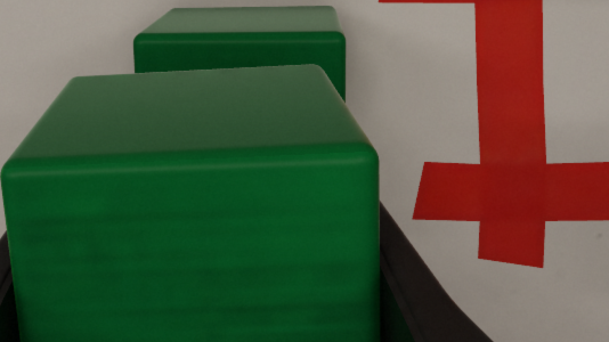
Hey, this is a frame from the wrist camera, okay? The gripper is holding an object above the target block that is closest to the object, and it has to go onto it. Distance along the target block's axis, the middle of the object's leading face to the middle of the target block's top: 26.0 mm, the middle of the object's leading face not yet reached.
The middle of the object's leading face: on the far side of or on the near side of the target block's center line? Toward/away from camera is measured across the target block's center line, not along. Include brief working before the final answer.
Leading end at (201, 186), target block at (237, 138)
Gap along the axis ≈ 26.0 mm
Pushed straight on, it lands at (217, 146)
Its miss has a component of 14.1 px to the far side
Scale that way ≈ 3.99 px/mm
Offset = 14.1 / 3.99 = 3.5 mm
Answer: Far side

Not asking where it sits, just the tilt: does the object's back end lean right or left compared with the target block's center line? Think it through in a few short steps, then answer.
Leading end at (201, 186)
30 mm back along its center line: (199, 258)
If it were straight, that would be at (174, 256)
The difference has a component of 24.3 px right
At about 6.2 px/mm, that's 24.3 / 6.2 = 3.9 mm
Its back end leans asin(3.9 / 30) = 7° that way, so its leading end points left
Answer: Right

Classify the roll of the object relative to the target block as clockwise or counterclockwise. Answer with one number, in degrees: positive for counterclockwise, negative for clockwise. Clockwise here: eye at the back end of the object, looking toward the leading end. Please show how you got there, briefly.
Across its leading end, its midline runs from (80, 192) to (324, 181)
Matched to the target block, that would run from (80, 189) to (324, 184)
So it's rolled about 1° counterclockwise
Answer: +1

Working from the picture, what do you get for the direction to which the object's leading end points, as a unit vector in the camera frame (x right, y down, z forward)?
[0.04, -0.21, 0.98]

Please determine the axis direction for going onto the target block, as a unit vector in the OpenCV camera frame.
[0.17, -0.21, 0.96]
